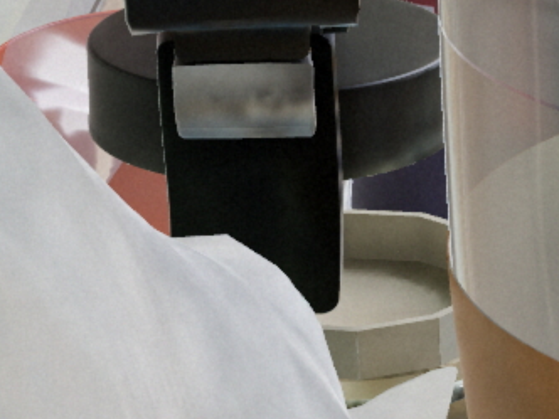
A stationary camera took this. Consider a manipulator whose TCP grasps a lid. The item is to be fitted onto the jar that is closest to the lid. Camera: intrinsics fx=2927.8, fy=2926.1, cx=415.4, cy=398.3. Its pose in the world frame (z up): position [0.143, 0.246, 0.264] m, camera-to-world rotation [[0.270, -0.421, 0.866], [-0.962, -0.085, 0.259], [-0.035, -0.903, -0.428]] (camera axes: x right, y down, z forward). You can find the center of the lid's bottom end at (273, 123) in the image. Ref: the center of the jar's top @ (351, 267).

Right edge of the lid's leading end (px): (458, 121)
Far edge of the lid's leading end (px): (272, 66)
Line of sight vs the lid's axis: 71°
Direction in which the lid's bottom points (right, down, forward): [-0.01, 0.91, 0.41]
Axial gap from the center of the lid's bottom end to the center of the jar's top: 22.8 mm
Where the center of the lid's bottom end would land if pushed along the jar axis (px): (283, 278)

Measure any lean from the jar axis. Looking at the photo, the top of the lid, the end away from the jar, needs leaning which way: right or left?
left

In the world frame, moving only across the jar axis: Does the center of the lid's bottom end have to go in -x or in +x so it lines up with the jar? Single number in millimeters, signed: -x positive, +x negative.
-5.6

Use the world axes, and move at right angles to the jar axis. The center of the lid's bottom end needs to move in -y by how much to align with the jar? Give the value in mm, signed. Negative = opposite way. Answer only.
8.2

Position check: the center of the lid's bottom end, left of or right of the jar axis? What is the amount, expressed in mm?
9.6 mm left

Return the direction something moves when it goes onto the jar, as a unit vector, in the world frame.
[0.00, 0.00, -1.00]

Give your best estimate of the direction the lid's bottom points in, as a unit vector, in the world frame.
[-0.03, 0.04, -1.00]

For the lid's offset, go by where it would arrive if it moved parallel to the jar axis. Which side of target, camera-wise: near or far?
Near.

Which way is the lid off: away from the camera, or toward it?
toward

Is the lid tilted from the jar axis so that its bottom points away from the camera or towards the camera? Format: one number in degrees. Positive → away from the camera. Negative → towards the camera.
-1
